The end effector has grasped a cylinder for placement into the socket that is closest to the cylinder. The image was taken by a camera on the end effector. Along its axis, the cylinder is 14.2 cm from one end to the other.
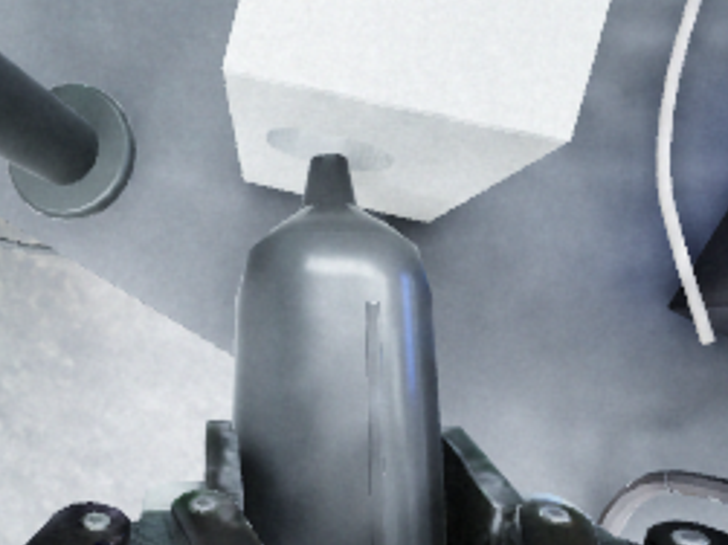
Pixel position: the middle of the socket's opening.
[328, 150]
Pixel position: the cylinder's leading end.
[328, 161]
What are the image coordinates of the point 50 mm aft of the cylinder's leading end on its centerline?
[330, 355]
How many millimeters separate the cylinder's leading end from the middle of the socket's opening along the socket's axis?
2.7 mm
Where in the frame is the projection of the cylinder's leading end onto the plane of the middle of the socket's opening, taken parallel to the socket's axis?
[330, 151]
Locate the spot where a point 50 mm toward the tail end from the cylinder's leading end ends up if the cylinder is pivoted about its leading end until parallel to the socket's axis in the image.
[277, 351]
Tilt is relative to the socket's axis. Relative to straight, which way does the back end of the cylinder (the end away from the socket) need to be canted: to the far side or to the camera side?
Far side
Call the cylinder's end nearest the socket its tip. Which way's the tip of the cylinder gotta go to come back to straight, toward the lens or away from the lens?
Toward
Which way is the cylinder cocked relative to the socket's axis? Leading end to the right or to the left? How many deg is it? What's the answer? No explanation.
Left, 14.2 degrees
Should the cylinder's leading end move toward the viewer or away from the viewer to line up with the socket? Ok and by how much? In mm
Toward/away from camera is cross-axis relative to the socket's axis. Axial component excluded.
Hard to tell from this view: probably between 9.0 mm toward and 4.0 mm away. I'd look again from closer, or from another side.
